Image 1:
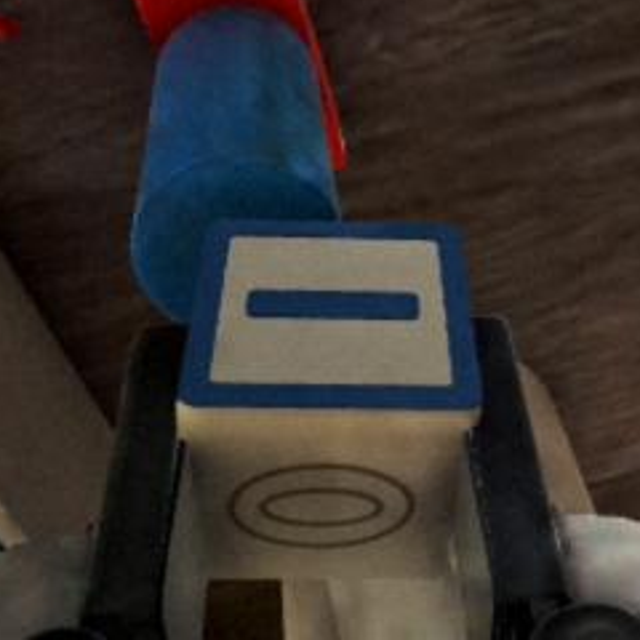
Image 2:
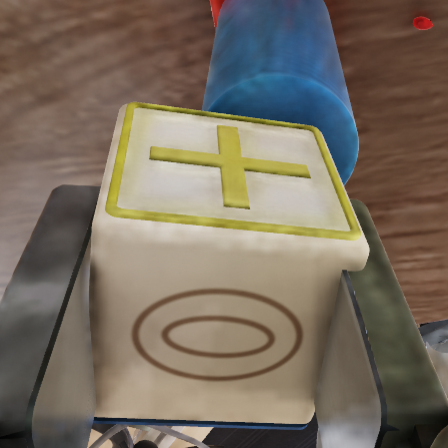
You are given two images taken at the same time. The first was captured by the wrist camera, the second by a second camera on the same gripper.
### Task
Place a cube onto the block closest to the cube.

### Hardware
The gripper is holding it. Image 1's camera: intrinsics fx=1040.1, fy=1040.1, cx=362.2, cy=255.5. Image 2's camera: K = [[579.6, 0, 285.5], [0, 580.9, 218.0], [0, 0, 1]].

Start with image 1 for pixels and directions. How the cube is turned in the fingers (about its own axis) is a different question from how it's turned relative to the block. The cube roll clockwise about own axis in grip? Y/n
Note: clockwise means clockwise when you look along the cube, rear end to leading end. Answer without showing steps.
Yes
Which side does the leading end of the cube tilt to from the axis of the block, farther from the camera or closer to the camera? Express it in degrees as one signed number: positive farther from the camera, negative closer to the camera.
-7
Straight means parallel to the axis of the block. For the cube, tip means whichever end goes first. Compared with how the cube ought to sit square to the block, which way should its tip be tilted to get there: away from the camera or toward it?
Away from the camera
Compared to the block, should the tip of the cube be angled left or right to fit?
Left.
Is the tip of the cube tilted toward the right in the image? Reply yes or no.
yes
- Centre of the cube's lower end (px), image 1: x=326, y=315
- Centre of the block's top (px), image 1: x=239, y=255
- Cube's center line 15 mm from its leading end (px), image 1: x=328, y=404
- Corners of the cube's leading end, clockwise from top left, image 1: x=207, y=213, x=459, y=224, x=426, y=401, x=210, y=395
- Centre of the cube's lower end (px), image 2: x=211, y=201
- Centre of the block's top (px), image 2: x=278, y=154
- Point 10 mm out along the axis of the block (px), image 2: x=279, y=187
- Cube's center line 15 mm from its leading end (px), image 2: x=211, y=257
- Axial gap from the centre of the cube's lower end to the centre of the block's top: 15.4 mm
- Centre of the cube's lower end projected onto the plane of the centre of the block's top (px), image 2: x=217, y=148
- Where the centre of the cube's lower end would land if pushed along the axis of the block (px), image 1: x=318, y=249
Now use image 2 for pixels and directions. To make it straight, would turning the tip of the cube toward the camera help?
Yes
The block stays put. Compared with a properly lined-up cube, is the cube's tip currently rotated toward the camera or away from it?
The tip is rotated 7° away from the camera.
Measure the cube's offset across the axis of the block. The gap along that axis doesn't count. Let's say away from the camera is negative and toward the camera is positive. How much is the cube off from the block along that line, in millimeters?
+0.6 mm
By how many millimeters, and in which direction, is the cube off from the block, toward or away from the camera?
0.6 mm toward the camera
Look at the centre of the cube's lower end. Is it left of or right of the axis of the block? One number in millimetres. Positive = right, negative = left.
-10.9
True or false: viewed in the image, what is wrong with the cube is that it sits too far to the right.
False
